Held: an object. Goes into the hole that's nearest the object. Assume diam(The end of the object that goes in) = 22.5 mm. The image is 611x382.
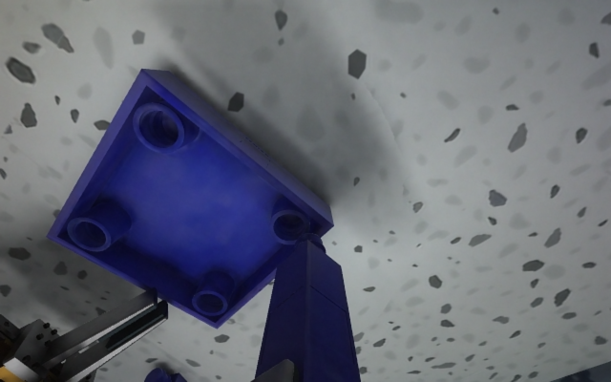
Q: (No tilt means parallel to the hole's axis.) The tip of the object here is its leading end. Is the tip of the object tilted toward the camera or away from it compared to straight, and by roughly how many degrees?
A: Away from the camera, 2°
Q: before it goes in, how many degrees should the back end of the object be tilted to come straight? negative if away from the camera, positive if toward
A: -2°
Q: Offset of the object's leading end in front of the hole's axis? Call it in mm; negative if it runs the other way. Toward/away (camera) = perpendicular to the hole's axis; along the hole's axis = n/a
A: -6.1
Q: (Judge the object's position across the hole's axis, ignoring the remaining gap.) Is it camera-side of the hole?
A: No.
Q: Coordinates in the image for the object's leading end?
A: (309, 244)
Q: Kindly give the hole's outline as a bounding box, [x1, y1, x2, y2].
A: [273, 214, 304, 240]
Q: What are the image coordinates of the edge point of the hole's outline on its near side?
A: (289, 213)
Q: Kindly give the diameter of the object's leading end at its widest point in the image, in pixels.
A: 27
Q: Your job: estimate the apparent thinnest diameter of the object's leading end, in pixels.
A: 23
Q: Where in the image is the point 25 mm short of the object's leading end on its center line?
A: (308, 266)
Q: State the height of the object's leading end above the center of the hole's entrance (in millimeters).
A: 11.8
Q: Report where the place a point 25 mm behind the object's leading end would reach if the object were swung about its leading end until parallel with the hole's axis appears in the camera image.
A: (309, 267)
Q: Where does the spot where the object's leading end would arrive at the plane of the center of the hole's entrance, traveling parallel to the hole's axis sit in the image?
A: (309, 235)
